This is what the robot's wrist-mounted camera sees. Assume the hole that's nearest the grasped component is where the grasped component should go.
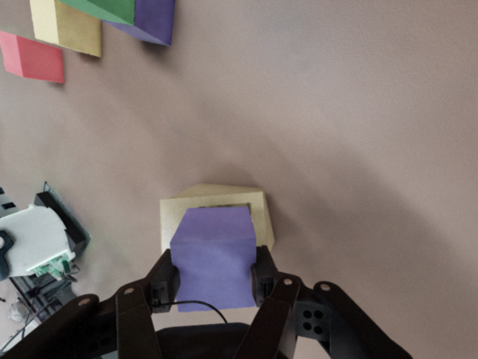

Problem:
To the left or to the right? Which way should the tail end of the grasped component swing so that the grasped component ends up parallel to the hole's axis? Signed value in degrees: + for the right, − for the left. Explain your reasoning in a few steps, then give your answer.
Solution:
Leading end at (218, 233)
50 mm back along its center line: (216, 267)
If it were straight, that would be at (217, 242)
The difference has a component of 1.3 px to the left
At about 1.33 px/mm, that's 1.3 / 1.33 = 1.0 mm
Its tail end leans asin(1.0 / 50) = 1° that way, so its leading end points to the right
Answer: 1
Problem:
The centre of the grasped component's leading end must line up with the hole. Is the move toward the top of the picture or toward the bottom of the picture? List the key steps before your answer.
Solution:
Leading end at (218, 233), hole at (226, 231)
Gap along the axis ≈ 26.4 mm
Pushed straight in, it lands at (219, 229)
Its miss has a component of 1.8 px toward the top of the picture
Scale that way ≈ 0.89 px/mm
Offset = 1.8 / 0.89 = 2.0 mm
Answer: down
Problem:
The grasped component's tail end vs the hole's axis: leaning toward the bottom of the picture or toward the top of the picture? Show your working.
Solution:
Leading end at (218, 233)
50 mm back along its center line: (216, 267)
If it were straight, that would be at (217, 242)
The difference has a component of 26.9 px toward the bottom of the picture
At about 1.39 px/mm, that's 26.9 / 1.39 = 19.4 mm
Its tail end leans asin(19.4 / 50) = 23° that way, so its leading end points toward the top of the picture
Answer: down
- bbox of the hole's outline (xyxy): [197, 202, 256, 262]
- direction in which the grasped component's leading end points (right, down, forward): [-0.06, -0.25, 0.97]
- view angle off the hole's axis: 7°
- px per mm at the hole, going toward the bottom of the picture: 0.9
